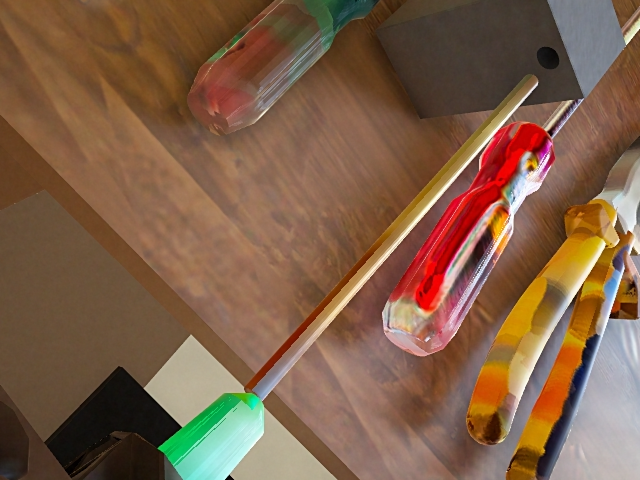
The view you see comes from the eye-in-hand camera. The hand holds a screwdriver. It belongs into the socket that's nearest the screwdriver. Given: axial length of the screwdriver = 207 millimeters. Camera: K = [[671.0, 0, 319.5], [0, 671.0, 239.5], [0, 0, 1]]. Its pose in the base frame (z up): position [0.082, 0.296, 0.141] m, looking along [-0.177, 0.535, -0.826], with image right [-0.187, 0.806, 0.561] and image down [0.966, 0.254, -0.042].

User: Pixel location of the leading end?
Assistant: (531, 80)
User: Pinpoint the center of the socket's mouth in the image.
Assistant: (548, 58)
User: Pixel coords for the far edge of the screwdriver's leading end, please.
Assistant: (527, 85)
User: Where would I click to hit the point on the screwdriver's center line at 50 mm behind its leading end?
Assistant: (445, 165)
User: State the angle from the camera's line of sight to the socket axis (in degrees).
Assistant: 40°
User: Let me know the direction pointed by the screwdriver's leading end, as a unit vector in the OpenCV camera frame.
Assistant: [0.61, -0.57, 0.55]
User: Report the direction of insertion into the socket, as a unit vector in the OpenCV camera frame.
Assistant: [0.61, -0.66, 0.45]
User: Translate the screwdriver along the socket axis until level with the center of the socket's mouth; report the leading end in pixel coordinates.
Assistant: (548, 60)
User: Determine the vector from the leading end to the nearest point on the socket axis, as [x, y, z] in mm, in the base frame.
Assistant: [-0.4, -0.5, 0.1]
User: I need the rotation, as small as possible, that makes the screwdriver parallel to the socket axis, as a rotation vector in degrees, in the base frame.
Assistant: [3, 4, 6]
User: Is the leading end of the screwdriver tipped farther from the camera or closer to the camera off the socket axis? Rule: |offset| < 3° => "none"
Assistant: Farther
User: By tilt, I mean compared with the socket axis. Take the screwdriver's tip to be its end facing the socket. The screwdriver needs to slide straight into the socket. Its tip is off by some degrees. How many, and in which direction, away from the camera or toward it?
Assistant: 7 degrees, away from the camera.
